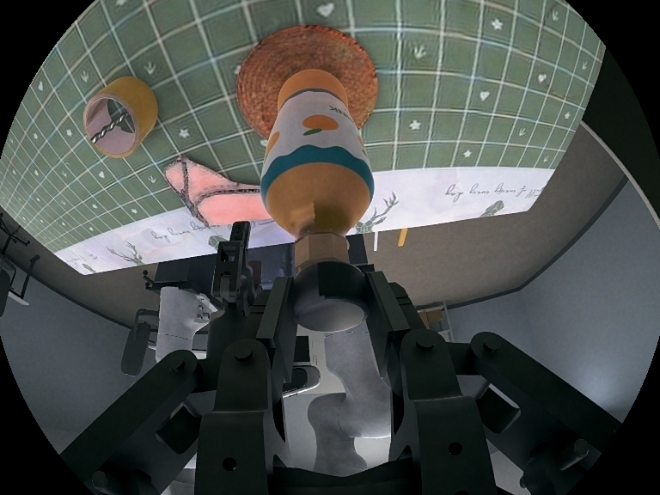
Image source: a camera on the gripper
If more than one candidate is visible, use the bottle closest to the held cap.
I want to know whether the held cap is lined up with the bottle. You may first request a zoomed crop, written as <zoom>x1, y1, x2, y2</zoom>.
<zoom>290, 230, 410, 350</zoom>
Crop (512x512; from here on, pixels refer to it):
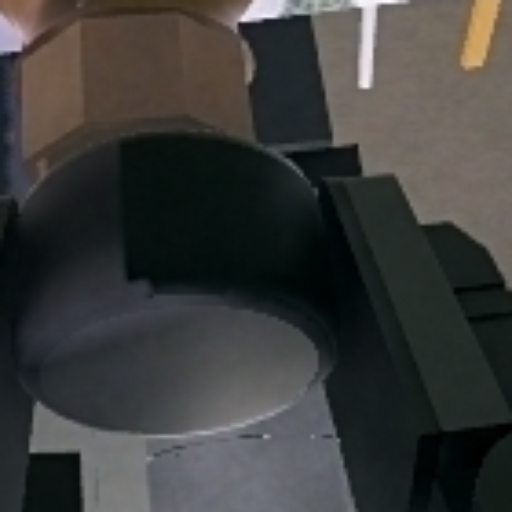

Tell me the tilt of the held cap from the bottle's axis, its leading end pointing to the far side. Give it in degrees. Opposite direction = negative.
13

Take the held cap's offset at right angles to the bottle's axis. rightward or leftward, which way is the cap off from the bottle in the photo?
rightward

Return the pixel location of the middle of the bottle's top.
(139, 176)

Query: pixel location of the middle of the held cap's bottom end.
(168, 218)

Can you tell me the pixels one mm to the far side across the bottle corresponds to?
4.4

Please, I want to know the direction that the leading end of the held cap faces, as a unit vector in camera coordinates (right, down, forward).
[-0.06, -0.71, 0.70]

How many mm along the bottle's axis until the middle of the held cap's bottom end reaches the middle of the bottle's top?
5 mm

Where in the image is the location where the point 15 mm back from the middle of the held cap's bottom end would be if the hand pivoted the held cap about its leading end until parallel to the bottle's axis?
(180, 365)

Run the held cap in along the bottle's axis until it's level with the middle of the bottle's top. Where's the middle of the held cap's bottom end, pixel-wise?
(164, 174)
